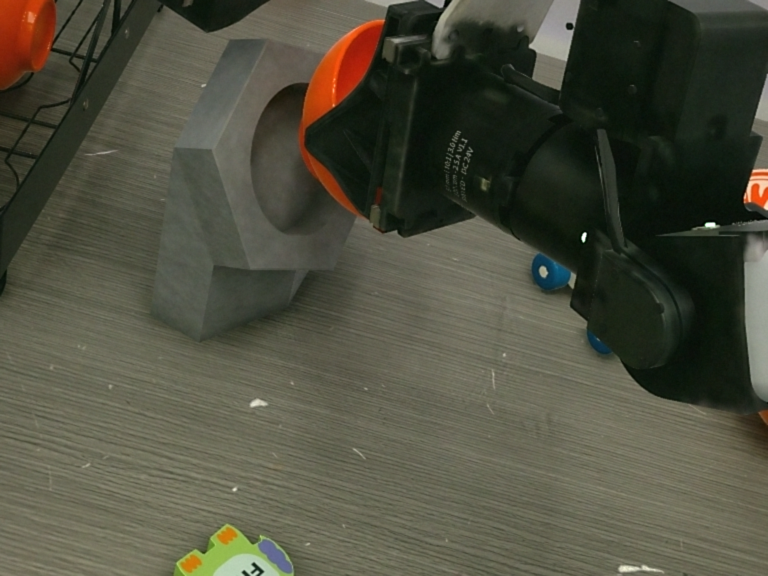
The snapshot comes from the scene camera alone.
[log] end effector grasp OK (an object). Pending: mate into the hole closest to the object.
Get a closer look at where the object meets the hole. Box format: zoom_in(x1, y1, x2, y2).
zoom_in(130, 0, 500, 370)
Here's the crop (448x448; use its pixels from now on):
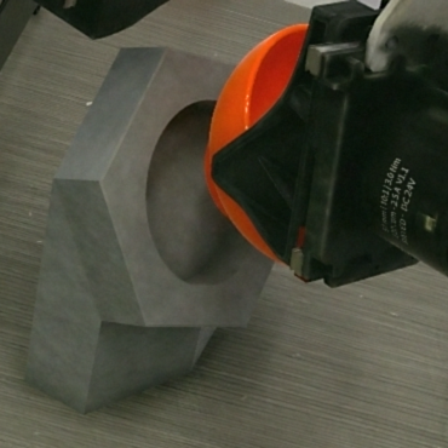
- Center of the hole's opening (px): (209, 194)
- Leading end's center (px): (239, 175)
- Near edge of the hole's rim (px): (145, 191)
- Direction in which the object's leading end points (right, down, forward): [-0.76, 0.12, 0.64]
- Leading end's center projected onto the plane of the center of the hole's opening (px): (229, 175)
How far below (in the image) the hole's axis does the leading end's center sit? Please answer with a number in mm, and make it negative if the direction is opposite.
-9
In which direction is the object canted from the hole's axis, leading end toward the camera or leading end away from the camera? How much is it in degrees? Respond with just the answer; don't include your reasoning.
Away, 3°
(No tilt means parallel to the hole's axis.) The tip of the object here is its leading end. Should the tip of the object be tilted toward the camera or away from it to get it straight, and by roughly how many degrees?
Toward the camera, 3°
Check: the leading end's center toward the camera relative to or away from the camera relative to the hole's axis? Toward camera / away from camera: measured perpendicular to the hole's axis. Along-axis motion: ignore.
Away
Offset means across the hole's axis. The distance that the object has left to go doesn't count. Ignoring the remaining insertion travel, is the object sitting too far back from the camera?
Yes.
